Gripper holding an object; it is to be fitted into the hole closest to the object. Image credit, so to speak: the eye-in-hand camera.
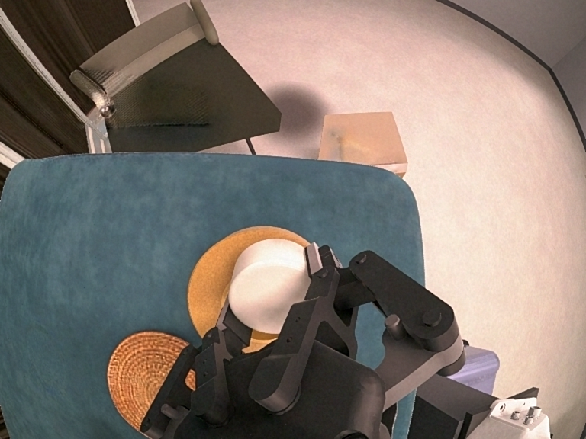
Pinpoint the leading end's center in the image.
(275, 276)

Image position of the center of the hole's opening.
(262, 308)

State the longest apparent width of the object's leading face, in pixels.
84

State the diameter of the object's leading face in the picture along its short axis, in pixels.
69

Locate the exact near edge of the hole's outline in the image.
(266, 272)

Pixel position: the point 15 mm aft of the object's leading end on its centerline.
(276, 290)

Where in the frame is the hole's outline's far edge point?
(258, 339)

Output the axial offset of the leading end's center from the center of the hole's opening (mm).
14.6

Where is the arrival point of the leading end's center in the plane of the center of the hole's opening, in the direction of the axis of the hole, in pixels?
(276, 270)

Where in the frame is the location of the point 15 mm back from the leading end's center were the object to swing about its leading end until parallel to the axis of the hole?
(275, 283)

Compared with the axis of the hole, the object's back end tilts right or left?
Right

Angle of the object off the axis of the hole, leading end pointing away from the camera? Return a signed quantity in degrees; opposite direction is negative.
-17

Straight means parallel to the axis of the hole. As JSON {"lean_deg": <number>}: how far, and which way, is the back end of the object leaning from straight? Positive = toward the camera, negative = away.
{"lean_deg": -17}

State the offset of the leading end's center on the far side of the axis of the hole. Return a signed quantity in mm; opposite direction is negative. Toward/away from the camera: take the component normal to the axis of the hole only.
-30.5

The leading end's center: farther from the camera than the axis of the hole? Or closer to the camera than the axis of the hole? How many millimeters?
30.5 mm closer
